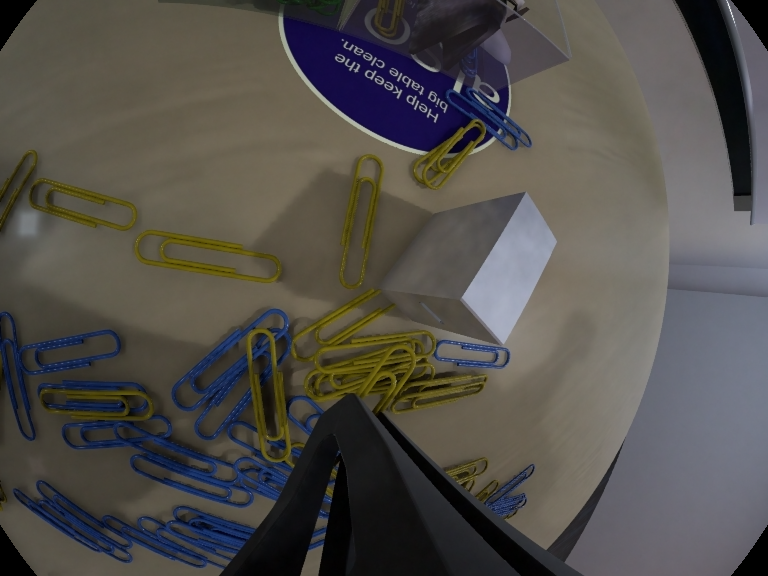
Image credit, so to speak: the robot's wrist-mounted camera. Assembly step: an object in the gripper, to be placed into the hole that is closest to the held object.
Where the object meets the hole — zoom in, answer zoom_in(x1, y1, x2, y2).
zoom_in(330, 270, 500, 440)
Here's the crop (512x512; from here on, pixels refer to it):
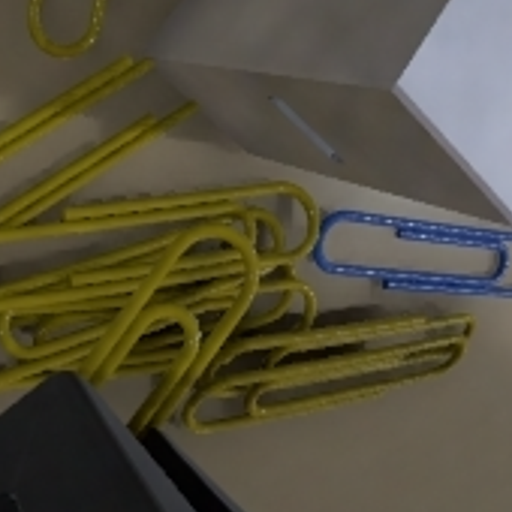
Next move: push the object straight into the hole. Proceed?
No. Turn the object 8° clockwise, as seen from its rear end. Then guide it straight in.
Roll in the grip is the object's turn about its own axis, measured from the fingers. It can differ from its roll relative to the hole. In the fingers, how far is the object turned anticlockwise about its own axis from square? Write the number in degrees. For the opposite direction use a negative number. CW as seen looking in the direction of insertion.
8
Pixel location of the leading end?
(241, 232)
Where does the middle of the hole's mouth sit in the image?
(308, 131)
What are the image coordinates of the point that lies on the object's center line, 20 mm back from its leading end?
(123, 394)
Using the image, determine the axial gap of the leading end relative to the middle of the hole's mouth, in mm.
12.5 mm
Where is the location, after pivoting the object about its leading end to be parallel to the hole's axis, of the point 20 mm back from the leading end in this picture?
(122, 393)
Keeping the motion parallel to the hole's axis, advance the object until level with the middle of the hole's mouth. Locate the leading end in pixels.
(310, 133)
